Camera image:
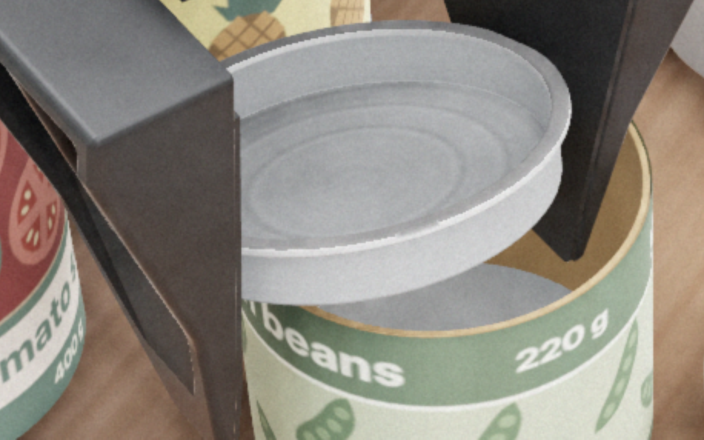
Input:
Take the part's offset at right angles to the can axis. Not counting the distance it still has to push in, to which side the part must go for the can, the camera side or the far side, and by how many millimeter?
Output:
To the far side, 11.3 mm.
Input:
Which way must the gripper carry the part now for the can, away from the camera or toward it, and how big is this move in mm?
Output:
Away from the camera, 11.3 mm.
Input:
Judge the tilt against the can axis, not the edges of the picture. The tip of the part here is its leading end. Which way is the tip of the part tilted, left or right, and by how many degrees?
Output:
Right, 5 degrees
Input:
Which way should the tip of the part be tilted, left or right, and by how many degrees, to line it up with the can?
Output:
Left, 5 degrees
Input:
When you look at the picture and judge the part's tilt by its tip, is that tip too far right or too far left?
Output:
The tip is too far right.
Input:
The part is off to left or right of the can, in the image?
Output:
Left
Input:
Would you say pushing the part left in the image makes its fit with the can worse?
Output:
Yes
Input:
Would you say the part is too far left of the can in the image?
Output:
Yes
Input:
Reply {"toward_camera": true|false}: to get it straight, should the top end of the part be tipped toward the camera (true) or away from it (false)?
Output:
{"toward_camera": true}
